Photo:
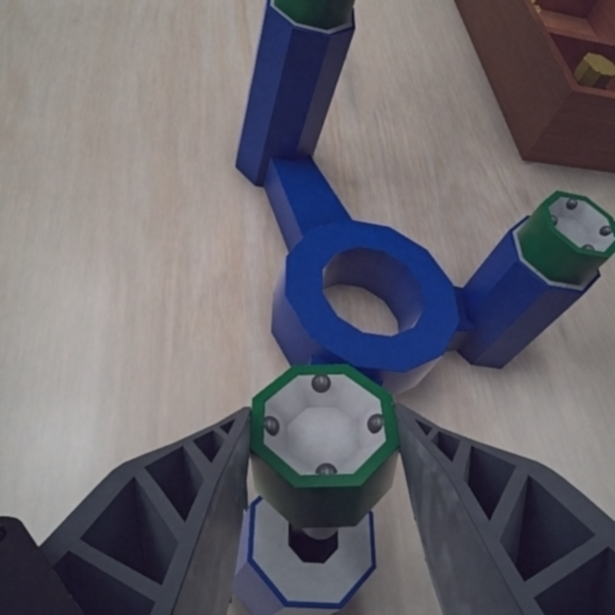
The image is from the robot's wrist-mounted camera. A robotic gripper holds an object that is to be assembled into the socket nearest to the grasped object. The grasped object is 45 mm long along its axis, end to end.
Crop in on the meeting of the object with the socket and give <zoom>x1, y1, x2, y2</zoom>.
<zoom>210, 405, 420, 615</zoom>
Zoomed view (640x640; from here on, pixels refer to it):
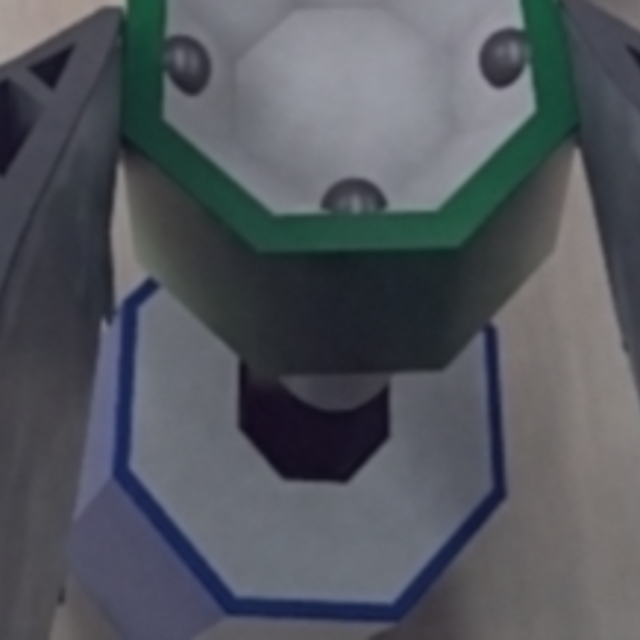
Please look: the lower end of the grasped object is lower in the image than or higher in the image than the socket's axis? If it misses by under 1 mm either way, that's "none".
none
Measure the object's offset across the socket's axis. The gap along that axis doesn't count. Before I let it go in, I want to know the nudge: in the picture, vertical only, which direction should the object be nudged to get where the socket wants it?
Down
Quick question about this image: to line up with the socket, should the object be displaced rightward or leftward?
It should be displaced rightward.
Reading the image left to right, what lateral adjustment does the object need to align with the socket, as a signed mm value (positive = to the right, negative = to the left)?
+1.5 mm
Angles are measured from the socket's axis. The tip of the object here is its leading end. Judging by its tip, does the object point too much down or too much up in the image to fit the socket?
down
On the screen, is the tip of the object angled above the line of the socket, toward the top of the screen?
No
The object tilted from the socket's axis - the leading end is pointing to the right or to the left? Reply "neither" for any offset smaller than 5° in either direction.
right
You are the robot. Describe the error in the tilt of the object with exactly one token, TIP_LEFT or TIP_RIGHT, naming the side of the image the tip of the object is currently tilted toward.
TIP_RIGHT
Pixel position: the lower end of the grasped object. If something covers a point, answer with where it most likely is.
(334, 355)
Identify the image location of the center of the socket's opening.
(314, 398)
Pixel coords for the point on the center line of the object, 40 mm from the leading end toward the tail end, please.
(344, 88)
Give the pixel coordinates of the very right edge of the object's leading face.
(395, 352)
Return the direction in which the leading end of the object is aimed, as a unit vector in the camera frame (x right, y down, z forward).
[0.00, 0.72, 0.69]
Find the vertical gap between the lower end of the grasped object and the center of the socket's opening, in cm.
1.23 cm
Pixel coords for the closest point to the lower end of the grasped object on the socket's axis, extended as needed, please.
(350, 364)
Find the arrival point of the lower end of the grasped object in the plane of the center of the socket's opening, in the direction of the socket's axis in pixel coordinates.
(298, 389)
